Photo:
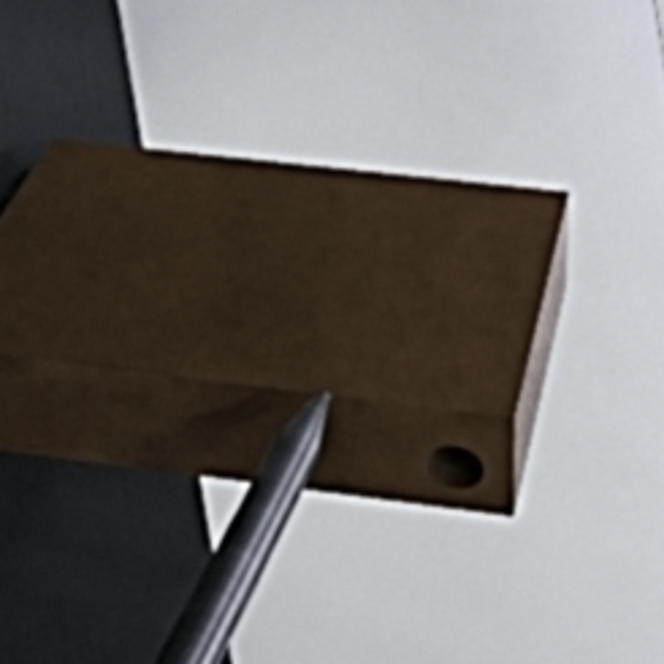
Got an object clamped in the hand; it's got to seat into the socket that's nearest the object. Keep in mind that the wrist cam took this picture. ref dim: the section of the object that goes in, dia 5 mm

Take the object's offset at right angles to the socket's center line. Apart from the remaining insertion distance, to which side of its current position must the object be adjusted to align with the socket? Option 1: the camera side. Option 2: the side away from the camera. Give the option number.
2
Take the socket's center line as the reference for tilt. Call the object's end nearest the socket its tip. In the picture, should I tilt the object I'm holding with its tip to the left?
Yes
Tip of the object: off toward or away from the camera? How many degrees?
Away, 10°
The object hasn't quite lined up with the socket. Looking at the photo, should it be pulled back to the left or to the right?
It should be pulled back to the right.
